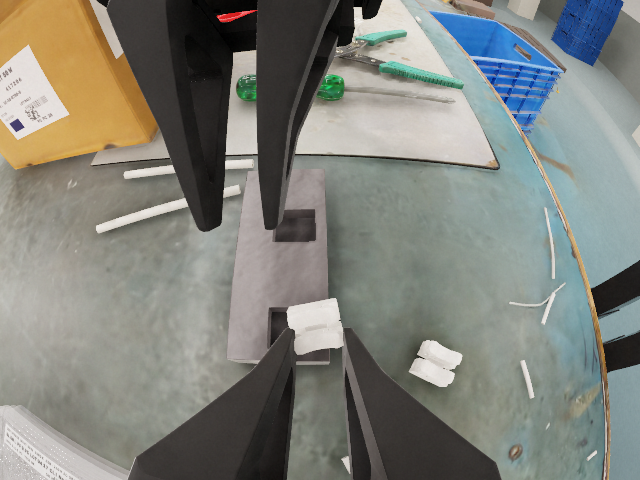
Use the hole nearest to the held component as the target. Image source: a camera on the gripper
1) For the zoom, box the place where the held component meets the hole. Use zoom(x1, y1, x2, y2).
zoom(260, 250, 440, 430)
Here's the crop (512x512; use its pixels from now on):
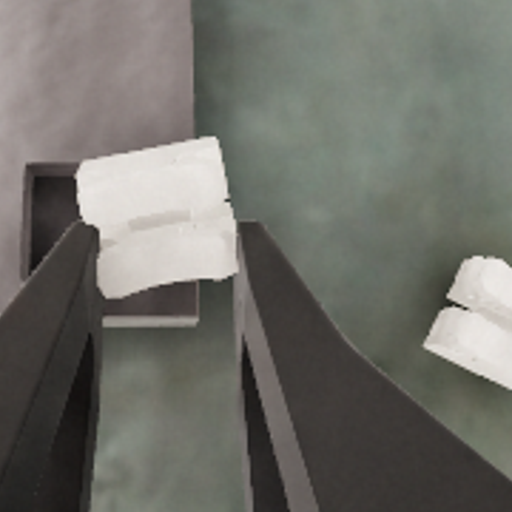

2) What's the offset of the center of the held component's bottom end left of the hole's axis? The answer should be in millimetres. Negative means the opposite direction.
-10.7

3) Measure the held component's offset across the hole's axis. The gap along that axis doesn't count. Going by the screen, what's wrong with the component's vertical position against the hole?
It's high

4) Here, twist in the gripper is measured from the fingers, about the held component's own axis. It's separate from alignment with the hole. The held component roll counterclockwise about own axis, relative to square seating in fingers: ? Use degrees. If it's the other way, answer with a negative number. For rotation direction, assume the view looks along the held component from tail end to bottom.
11

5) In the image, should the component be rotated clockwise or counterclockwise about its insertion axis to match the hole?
clockwise

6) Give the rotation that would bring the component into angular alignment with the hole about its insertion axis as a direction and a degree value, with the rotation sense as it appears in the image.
clockwise 11 deg

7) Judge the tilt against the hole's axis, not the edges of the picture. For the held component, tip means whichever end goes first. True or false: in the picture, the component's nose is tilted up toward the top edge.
True

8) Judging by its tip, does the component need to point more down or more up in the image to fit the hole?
down

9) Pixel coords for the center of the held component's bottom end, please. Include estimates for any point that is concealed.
(161, 205)

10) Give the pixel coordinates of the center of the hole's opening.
(90, 222)

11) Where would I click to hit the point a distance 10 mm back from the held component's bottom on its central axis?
(159, 225)

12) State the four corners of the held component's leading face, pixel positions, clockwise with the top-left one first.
(82, 160), (216, 134), (239, 247), (107, 272)

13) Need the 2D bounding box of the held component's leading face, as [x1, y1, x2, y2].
[82, 134, 239, 272]

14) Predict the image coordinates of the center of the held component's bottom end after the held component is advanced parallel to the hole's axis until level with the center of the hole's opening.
(161, 215)
